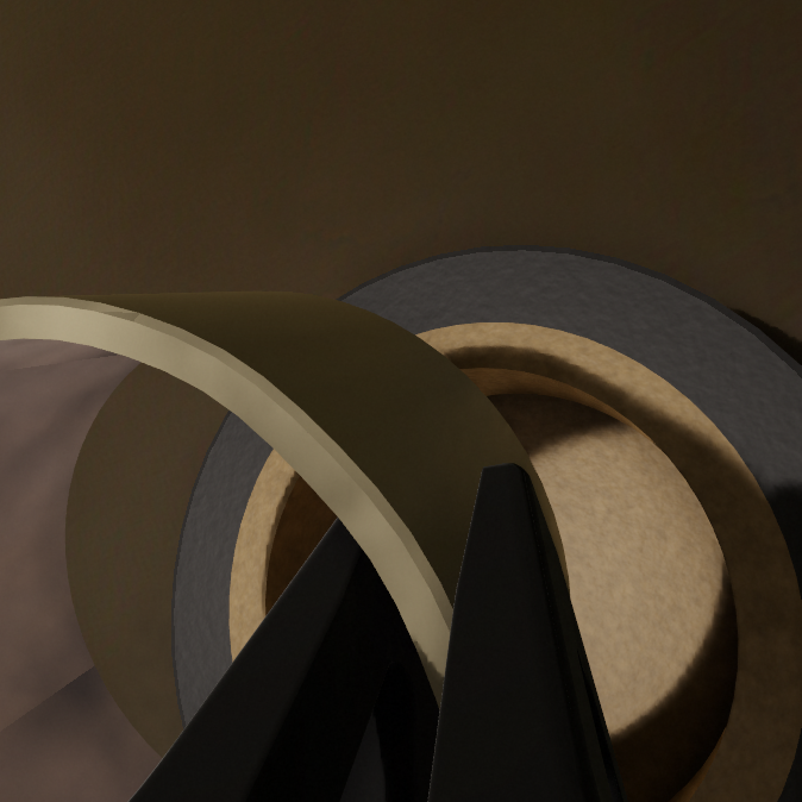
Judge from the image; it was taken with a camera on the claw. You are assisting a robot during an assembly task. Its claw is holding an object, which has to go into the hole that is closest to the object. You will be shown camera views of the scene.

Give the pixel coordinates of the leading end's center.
(275, 577)
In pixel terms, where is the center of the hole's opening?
(467, 604)
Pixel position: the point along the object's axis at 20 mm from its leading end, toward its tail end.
(203, 634)
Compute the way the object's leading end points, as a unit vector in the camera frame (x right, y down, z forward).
[0.36, -0.08, 0.93]
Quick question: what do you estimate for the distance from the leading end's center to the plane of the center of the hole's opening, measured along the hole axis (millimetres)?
41 mm
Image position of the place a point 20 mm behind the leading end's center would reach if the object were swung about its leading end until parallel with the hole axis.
(188, 578)
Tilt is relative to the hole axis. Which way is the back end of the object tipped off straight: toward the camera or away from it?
The back end is tipped toward the camera.
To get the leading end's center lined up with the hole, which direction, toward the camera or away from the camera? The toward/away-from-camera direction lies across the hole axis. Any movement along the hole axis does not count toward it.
toward
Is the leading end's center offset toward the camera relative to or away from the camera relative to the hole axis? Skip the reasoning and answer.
away
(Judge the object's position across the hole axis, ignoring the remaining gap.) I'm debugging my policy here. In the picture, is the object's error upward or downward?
Upward
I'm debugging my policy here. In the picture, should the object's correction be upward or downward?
Downward
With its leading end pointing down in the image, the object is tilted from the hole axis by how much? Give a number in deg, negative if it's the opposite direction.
-20
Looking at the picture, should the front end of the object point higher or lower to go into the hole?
lower
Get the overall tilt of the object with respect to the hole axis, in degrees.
20 deg
